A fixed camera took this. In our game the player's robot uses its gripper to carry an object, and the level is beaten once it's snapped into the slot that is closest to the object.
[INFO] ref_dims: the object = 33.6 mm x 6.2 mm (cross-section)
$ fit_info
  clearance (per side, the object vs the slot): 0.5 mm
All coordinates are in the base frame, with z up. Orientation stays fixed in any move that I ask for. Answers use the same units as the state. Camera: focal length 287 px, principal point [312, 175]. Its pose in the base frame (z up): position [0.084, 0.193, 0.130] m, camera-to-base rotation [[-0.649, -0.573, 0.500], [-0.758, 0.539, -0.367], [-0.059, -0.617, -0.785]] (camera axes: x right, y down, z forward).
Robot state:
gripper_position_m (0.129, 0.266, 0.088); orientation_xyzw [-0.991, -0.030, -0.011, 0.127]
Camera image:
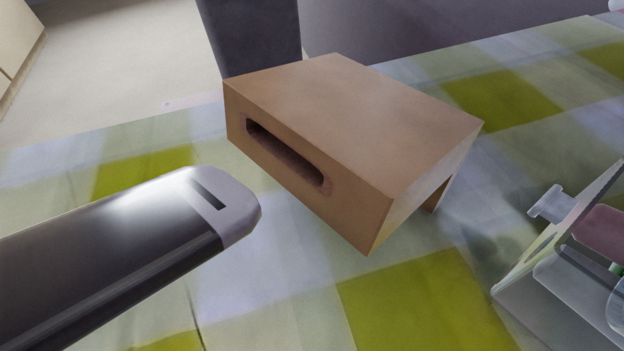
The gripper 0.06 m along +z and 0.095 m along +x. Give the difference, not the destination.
(0.095, 0.000, 0.060)
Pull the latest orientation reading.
[-0.991, -0.030, -0.011, 0.127]
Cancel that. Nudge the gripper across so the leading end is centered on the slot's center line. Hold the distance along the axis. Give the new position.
(0.129, 0.265, 0.093)
